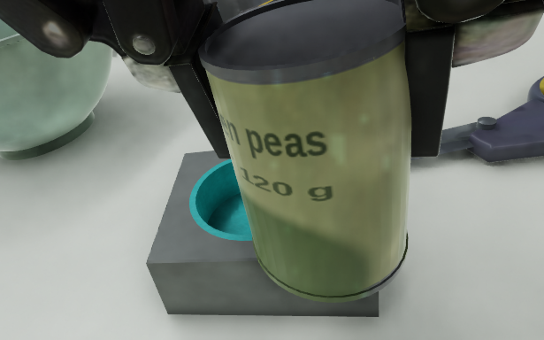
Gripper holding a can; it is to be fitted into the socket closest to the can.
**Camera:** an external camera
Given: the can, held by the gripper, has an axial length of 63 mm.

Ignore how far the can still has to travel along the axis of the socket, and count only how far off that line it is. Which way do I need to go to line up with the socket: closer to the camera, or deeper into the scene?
Deeper into the scene.
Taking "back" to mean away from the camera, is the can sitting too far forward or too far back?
too far forward
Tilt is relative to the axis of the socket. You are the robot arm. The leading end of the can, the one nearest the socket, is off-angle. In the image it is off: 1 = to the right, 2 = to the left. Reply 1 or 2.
1
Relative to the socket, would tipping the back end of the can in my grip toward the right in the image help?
Yes
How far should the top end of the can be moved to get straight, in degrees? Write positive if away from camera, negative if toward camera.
+2°
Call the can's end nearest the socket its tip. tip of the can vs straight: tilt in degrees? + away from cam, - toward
+2°
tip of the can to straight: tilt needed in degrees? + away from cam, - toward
-2°
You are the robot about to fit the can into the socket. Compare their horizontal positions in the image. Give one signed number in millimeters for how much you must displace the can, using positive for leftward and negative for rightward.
+21.7 mm
